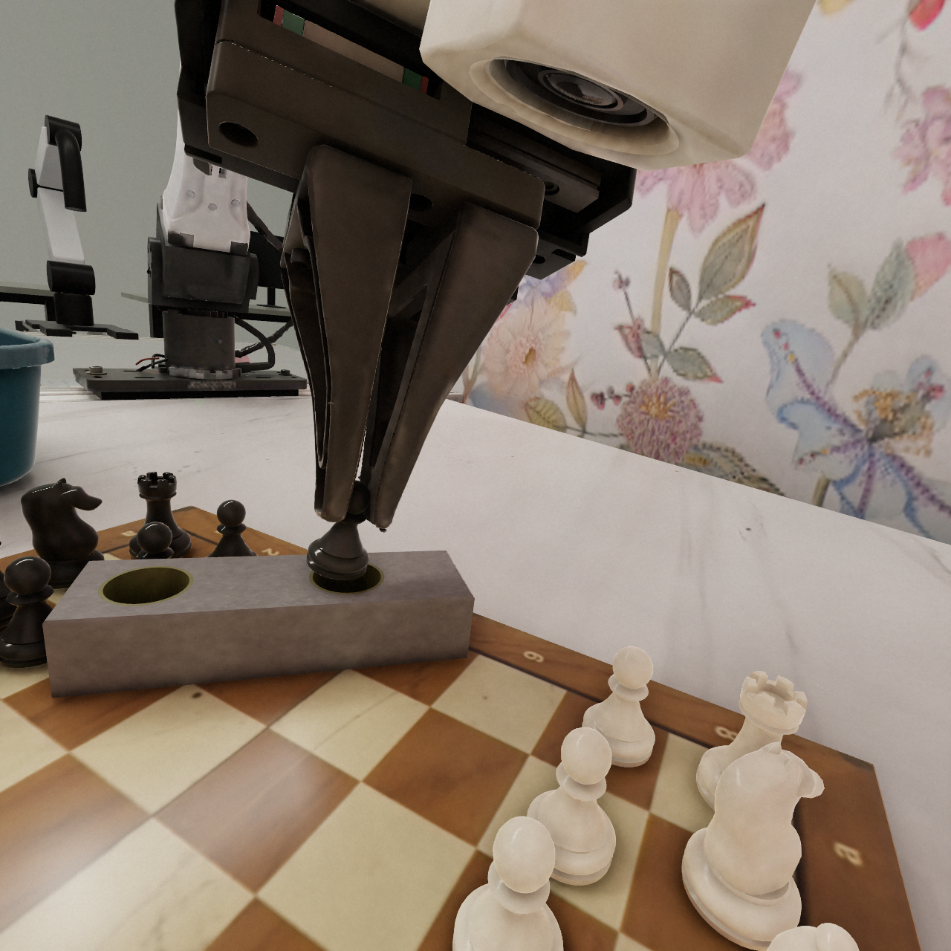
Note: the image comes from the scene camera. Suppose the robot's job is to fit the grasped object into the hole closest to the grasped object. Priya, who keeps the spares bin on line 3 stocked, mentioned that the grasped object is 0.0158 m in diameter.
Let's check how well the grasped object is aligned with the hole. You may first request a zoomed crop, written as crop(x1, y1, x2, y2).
crop(240, 470, 420, 650)
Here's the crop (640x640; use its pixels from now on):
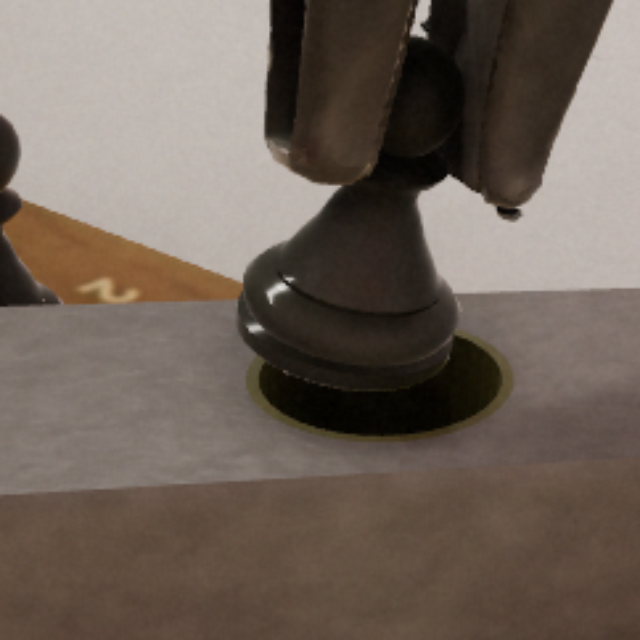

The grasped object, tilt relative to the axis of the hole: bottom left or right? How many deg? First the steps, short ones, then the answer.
Bottom at (342, 337)
20 mm back along its center line: (406, 91)
If it were straight, that would be at (354, 82)
The difference has a component of 52.0 px right
At about 14.45 px/mm, that's 52.0 / 14.45 = 3.6 mm
Its top leans asin(3.6 / 20) = 10° that way, so its bottom points left
Answer: left, 10 degrees

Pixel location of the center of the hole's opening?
(382, 376)

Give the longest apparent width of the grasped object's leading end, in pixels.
218 px

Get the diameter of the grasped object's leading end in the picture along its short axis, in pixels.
102 px

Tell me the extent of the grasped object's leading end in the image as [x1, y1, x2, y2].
[233, 285, 449, 394]

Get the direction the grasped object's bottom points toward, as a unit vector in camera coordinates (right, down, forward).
[-0.29, 0.92, 0.27]

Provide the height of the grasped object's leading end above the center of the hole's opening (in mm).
3.0 mm

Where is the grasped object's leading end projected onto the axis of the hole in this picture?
(383, 340)

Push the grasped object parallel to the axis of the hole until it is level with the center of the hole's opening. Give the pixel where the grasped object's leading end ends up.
(341, 373)

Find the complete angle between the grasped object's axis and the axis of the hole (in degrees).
10 degrees
